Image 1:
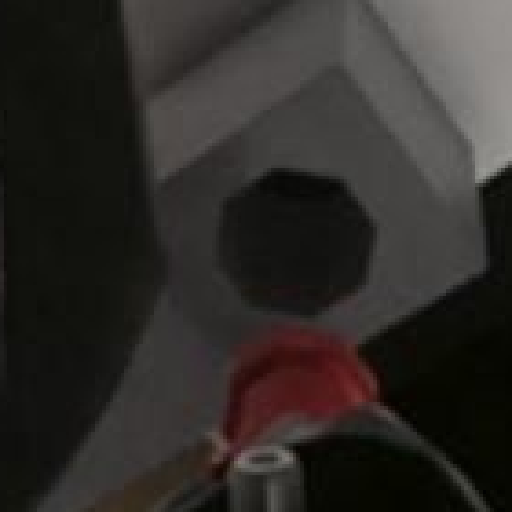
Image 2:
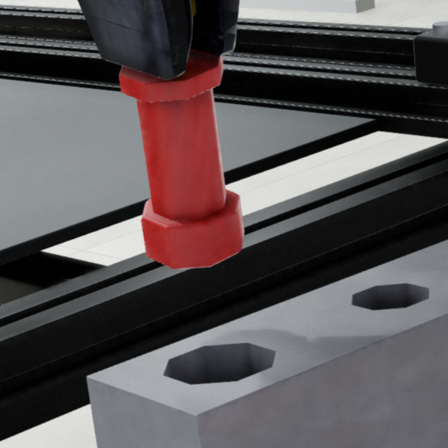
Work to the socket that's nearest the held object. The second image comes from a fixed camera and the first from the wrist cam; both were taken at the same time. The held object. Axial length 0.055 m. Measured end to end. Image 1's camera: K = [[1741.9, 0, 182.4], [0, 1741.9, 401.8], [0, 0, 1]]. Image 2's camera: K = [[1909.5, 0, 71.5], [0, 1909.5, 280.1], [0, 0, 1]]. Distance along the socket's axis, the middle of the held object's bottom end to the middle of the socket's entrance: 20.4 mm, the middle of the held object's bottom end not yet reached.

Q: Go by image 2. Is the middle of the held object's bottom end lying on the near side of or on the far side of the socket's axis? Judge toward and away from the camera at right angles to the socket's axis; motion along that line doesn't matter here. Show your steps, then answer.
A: Image 2: leading end at [196, 248], socket at [219, 363]
Image 1: leading end at [299, 394], socket at [294, 244]
Let g be the gap along the axis, d the offset away from image 2's camera, and s the offset to the right in image 2
s ≈ -1.6 mm
In image 2 it looks 23.3 mm out along the axis: 0.94 g + 0.34 d = 23.3
In image 1 it looks 19.6 mm out along the axis: 0.42 g + 0.9 d + 0.06 s = 19.6
Solving: g = 20.3 mm, d = 12.4 mm
Answer: far side
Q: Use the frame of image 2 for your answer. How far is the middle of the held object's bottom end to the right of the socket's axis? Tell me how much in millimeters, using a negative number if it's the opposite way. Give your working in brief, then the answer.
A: Leading end at [196, 248], socket at [219, 363]
Gap along the axis ≈ 20.4 mm
Pushed straight in, it lands at [209, 343]
Its miss has a component of 8.1 px left
Scale that way ≈ 5.02 px/mm
Offset = 8.1 / 5.02 = 1.6 mm
Answer: -1.6
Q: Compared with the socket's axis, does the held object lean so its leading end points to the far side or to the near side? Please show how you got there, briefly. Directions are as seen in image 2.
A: If it were straight, the held object would be seen about 74° from end-on
It's seen about 63° from end-on
Its back end leans 74 - 63 = 11° to the near side, so its leading end points to the far side
Answer: far side
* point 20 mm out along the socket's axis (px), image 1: [289, 310]
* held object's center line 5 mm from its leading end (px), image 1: [298, 407]
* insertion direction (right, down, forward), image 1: [0.09, -0.50, 0.86]
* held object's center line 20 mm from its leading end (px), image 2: [183, 157]
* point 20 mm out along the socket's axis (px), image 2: [207, 266]
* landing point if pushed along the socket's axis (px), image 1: [304, 323]
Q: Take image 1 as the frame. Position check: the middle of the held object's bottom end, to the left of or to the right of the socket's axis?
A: right
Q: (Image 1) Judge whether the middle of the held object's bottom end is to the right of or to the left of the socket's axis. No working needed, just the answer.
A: right
